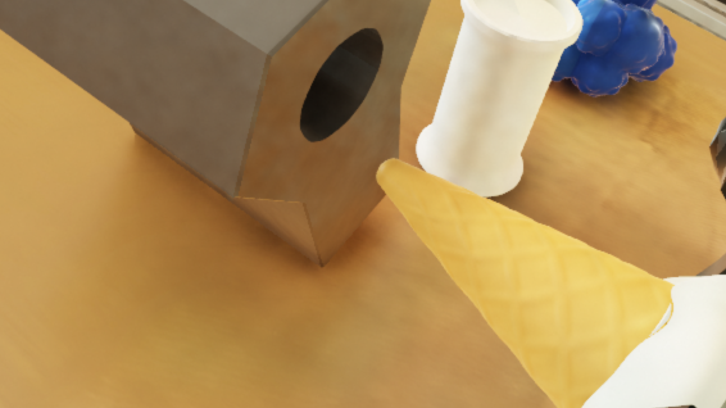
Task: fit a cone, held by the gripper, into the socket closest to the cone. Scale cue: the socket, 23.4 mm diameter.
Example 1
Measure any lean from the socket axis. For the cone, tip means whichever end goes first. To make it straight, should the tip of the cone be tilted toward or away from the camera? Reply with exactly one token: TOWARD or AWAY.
AWAY

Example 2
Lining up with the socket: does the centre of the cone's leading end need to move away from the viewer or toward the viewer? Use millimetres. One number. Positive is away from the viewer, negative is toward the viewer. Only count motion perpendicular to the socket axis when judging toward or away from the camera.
-7.8

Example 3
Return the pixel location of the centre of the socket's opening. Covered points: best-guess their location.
[342, 86]

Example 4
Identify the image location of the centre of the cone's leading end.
[380, 165]

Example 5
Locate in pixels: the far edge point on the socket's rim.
[363, 100]

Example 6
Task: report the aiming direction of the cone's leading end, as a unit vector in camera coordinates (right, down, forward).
[-0.78, -0.60, 0.20]

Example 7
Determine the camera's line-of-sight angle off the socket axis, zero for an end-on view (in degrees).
66°

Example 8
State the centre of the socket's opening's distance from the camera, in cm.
16.2 cm

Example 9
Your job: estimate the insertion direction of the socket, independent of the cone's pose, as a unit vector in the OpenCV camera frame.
[-0.80, -0.51, 0.32]
